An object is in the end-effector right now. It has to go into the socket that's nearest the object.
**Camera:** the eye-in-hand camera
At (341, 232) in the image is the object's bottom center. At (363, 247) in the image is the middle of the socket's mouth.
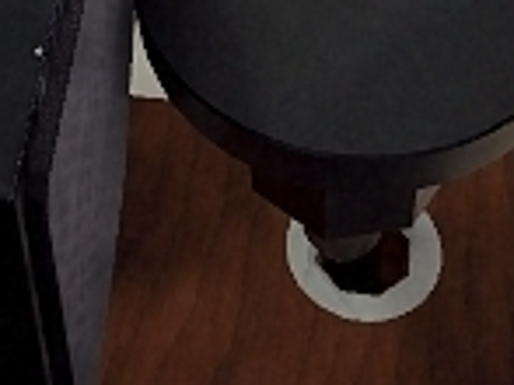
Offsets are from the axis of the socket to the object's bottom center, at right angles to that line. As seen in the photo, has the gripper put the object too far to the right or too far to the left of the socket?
It has put it too far to the left.

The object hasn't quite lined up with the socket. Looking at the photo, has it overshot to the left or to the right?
It has overshot to the left.

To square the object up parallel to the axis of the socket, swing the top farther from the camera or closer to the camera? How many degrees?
farther, 10°

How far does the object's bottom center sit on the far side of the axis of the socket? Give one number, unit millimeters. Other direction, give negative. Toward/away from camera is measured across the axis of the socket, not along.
-3

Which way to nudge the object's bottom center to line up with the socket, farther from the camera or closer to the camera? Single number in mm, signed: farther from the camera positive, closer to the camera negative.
3

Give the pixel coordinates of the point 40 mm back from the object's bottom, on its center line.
(350, 58)

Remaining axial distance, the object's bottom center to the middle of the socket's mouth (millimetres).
7 mm

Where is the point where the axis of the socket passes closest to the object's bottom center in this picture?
(365, 215)

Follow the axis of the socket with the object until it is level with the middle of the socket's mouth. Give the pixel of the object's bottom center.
(340, 264)

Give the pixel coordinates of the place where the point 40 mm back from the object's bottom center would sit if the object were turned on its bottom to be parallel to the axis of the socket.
(349, 4)
